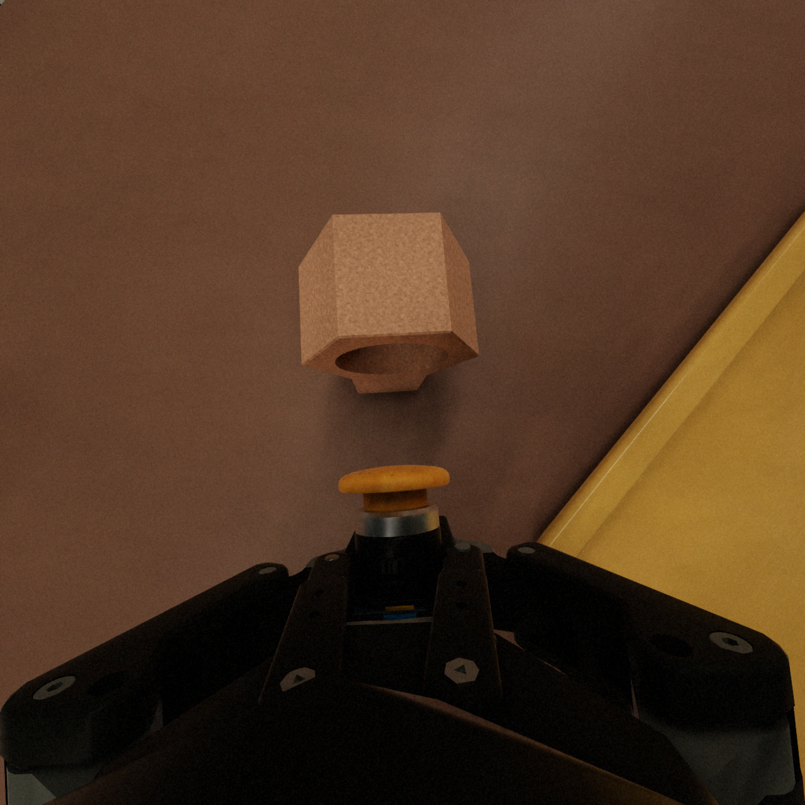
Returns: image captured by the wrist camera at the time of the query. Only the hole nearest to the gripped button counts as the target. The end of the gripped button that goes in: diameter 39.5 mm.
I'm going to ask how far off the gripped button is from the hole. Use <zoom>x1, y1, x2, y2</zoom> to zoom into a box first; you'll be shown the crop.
<zoom>150, 260, 560, 670</zoom>
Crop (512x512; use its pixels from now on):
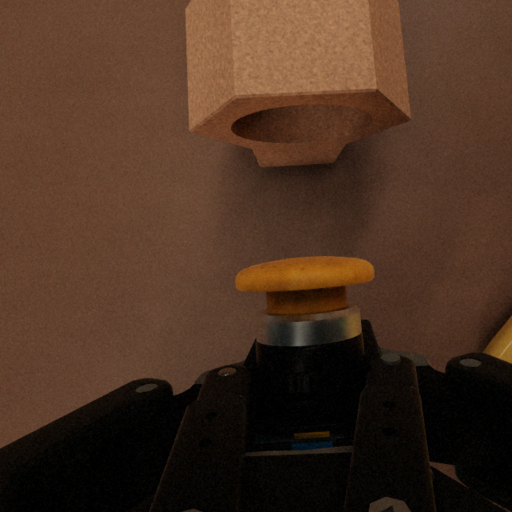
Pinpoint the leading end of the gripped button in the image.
(303, 256)
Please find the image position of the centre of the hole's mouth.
(302, 126)
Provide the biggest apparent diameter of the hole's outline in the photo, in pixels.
142 px
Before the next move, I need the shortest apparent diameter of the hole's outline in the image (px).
38 px
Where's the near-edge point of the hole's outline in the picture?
(301, 104)
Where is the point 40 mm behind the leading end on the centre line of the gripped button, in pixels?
(314, 405)
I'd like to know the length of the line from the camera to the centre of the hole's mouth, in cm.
13.7 cm
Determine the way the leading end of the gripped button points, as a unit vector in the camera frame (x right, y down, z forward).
[-0.07, -0.98, 0.16]
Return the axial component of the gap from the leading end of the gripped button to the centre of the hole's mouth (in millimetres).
40.0 mm
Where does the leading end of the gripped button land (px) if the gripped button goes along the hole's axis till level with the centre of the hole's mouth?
(294, 122)
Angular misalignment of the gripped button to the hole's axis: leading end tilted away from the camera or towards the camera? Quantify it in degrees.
away, 1°
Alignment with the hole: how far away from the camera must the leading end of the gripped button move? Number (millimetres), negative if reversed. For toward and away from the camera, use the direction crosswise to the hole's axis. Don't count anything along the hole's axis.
4.9
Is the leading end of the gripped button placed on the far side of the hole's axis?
no
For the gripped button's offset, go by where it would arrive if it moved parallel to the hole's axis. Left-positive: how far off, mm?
2.2 mm
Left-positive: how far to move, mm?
-2.2 mm
